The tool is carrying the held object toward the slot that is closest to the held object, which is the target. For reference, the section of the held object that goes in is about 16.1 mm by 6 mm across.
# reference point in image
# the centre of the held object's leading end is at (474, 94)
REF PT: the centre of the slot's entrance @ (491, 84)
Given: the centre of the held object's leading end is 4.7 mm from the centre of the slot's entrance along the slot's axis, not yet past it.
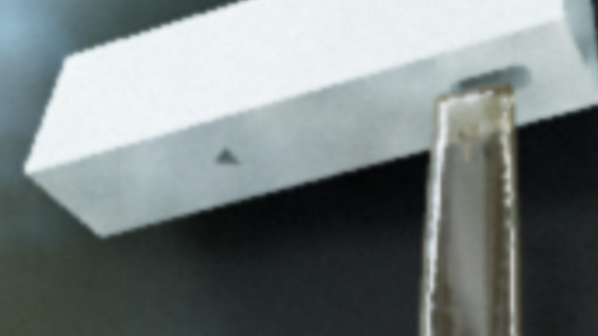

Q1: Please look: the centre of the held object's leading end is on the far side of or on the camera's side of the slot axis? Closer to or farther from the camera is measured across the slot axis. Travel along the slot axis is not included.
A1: Camera's side
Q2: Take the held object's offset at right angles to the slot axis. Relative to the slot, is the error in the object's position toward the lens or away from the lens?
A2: Toward the lens
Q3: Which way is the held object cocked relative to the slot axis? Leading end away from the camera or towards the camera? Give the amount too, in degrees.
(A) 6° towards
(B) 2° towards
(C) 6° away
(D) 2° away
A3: C
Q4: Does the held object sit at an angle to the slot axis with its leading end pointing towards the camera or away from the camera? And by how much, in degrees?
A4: Away, 6°
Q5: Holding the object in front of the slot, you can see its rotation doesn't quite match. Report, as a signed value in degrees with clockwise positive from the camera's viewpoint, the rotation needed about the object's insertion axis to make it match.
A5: -8 degrees
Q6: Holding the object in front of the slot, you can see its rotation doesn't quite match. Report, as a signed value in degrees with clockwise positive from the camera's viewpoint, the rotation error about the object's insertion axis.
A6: +8 degrees
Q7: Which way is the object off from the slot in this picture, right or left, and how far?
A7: Left, 3.5 mm
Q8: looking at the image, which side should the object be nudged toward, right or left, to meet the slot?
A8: right
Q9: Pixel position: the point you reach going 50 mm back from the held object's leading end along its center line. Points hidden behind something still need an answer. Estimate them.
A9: (473, 307)
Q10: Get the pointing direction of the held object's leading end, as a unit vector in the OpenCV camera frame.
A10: [-0.02, -0.62, 0.78]
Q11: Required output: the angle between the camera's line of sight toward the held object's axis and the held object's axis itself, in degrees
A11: 42°
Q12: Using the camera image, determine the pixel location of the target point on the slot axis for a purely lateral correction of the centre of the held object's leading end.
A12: (492, 101)
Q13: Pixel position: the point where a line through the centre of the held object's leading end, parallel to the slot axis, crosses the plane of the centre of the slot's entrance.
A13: (474, 76)
